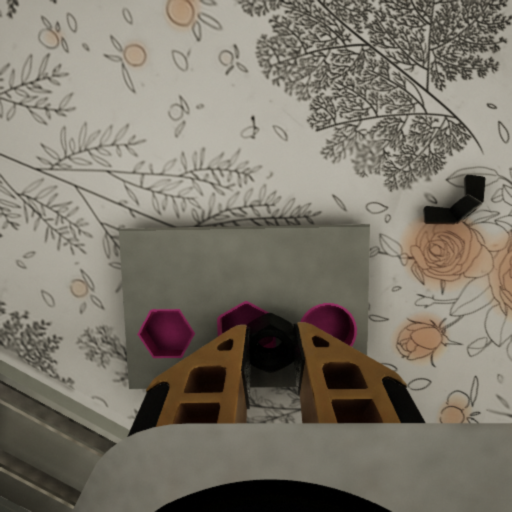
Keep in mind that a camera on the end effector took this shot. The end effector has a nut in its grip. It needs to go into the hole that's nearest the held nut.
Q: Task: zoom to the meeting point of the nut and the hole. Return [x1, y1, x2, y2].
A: [170, 230, 350, 410]
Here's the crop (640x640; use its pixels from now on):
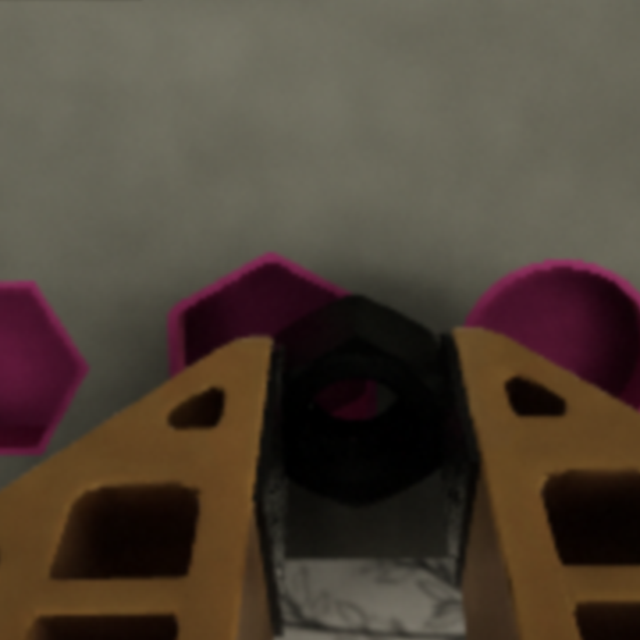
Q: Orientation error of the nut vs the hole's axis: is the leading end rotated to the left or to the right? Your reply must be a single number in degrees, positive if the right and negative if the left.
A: 0
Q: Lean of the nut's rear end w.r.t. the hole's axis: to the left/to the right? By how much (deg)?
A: 0°
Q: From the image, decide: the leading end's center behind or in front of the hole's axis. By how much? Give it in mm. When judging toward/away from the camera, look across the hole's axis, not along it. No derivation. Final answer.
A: 0 mm
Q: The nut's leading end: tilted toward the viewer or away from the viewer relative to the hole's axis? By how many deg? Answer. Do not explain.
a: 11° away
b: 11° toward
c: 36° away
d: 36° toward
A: b
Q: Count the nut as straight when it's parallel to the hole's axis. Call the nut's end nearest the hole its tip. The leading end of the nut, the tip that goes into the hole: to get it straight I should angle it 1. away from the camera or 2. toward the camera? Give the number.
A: 1
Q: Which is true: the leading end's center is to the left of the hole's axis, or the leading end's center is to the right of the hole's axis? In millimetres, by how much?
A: right, 9 mm
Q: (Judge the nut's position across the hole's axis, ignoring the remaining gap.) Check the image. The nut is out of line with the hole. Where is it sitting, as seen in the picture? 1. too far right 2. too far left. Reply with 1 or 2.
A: 1
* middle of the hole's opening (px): x=272, y=365
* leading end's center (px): x=354, y=373
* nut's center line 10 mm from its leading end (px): x=357, y=426
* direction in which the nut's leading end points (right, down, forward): [0.01, -0.30, 0.95]
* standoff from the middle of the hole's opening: 3 mm
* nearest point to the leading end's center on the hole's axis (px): x=271, y=375
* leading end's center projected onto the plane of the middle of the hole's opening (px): x=353, y=362
